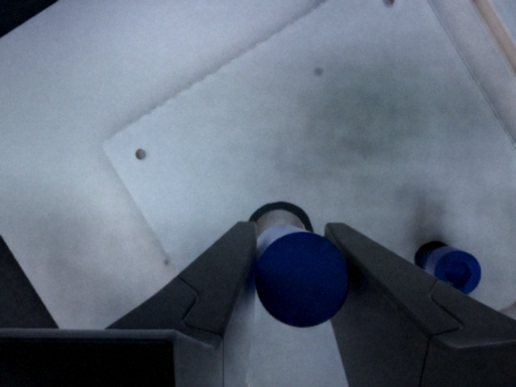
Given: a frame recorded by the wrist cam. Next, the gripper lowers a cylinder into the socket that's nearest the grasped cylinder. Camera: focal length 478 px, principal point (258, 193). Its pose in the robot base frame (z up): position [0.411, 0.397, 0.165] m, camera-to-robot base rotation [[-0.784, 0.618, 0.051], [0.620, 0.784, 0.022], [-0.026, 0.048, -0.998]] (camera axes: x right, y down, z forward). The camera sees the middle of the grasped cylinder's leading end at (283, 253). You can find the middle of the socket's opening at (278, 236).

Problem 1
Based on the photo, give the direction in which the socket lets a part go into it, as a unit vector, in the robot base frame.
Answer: [0.00, 0.00, -1.00]

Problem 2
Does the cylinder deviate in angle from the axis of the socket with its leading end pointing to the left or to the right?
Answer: left

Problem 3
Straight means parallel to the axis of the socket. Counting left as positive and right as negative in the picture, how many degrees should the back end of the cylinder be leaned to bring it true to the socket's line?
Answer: 2°

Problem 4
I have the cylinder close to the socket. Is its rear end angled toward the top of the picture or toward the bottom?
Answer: Top

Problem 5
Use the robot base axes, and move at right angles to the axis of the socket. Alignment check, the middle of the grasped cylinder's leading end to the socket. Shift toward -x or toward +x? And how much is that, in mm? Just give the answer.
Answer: -x, 0.5 mm

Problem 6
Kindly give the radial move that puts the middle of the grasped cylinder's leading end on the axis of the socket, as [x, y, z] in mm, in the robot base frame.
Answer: [-0.5, -1.9, 0.0]

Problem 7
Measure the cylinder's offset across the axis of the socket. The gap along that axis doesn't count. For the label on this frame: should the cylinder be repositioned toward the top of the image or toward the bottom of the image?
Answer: Top

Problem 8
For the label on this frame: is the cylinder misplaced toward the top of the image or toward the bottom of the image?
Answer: Bottom

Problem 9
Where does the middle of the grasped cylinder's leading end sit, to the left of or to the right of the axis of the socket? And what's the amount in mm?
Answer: right, 0.8 mm

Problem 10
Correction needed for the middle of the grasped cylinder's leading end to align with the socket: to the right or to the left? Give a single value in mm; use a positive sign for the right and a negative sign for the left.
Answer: -0.8

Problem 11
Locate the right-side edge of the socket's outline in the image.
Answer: (306, 237)

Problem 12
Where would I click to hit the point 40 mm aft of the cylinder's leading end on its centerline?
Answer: (296, 271)

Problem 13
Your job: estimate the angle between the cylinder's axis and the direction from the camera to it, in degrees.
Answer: 6°

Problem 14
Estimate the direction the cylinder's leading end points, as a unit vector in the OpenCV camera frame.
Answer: [-0.01, 0.04, 1.00]

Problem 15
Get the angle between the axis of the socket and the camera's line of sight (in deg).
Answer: 8°

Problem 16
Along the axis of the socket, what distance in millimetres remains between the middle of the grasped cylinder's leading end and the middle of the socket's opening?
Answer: Can't tell exactly from nearly end-on: about 17 to 33 mm. A side view would settle it.

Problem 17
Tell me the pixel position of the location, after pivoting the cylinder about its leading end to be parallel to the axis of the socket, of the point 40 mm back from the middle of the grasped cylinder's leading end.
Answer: (288, 290)

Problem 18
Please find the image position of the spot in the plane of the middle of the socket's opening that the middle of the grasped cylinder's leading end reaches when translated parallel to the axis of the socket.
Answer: (281, 242)
